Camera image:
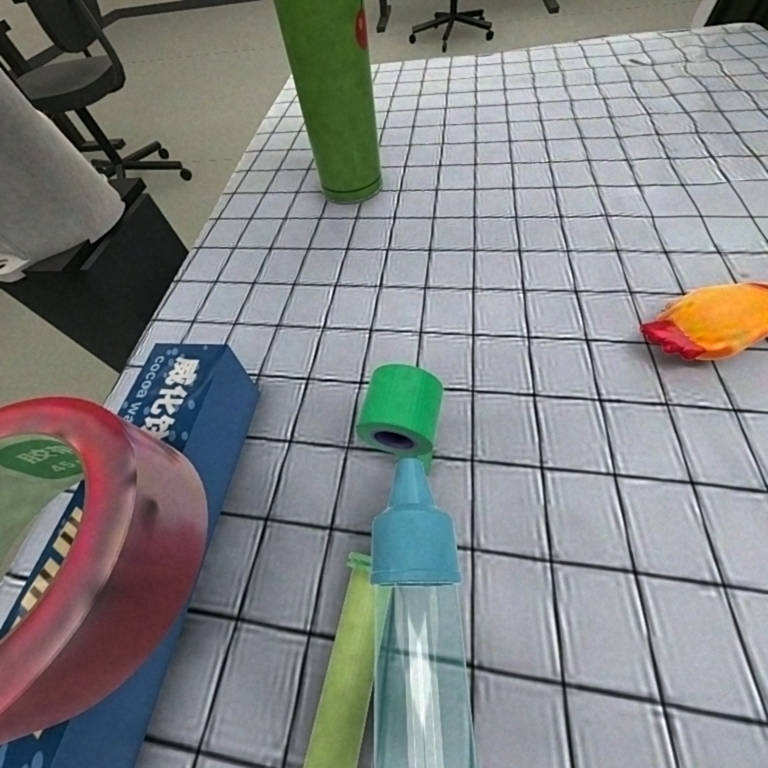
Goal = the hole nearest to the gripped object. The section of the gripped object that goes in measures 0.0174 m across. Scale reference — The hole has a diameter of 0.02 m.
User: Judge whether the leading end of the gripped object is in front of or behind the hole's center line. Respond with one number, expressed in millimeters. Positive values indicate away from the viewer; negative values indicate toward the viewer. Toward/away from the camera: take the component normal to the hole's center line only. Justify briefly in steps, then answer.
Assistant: Leading end at (409, 461), hole at (393, 440)
Gap along the axis ≈ 10.0 mm
Pushed straight in, it lands at (413, 441)
Its miss has a component of 3.9 px toward the viewer
Scale that way ≈ 0.76 px/mm
Offset = 3.9 / 0.76 = 5.1 mm
Answer: -5.1
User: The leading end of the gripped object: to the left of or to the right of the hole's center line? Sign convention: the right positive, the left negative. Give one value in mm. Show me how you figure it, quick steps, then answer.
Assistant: Leading end at (409, 461), hole at (393, 440)
Gap along the axis ≈ 10.0 mm
Pushed straight in, it lands at (413, 441)
Its miss has a component of 19.6 px to the right
Scale that way ≈ 2.12 px/mm
Offset = 19.6 / 2.12 = 9.2 mm
Answer: +9.2
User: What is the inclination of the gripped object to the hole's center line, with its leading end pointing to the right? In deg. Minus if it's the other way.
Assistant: -14
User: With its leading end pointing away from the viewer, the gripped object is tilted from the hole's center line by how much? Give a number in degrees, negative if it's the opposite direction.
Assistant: +3
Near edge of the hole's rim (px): (394, 432)
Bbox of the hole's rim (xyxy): [373, 431, 414, 448]
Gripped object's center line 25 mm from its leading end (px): (412, 520)
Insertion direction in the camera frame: [0.23, -0.84, 0.49]
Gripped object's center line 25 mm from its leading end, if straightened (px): (397, 518)
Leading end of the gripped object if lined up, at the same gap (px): (388, 460)
